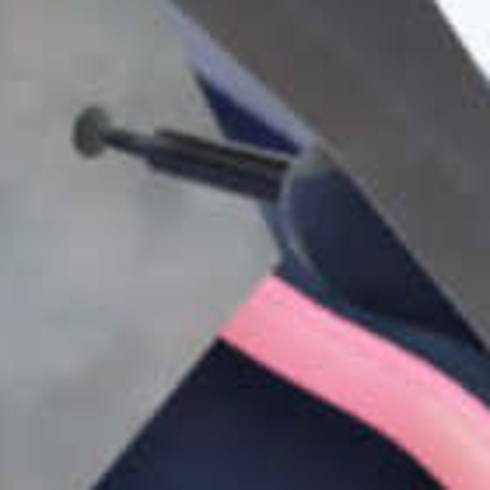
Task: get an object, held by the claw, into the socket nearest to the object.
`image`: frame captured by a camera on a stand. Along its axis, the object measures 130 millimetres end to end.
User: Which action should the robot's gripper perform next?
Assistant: It's lined up and straight, so slide it straight in.
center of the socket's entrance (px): [93, 132]
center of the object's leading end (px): [99, 134]
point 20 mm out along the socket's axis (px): [224, 164]
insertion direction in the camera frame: [-0.65, -0.28, 0.71]
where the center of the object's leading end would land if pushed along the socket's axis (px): [92, 132]
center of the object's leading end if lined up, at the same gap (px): [99, 133]
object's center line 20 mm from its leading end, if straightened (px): [231, 167]
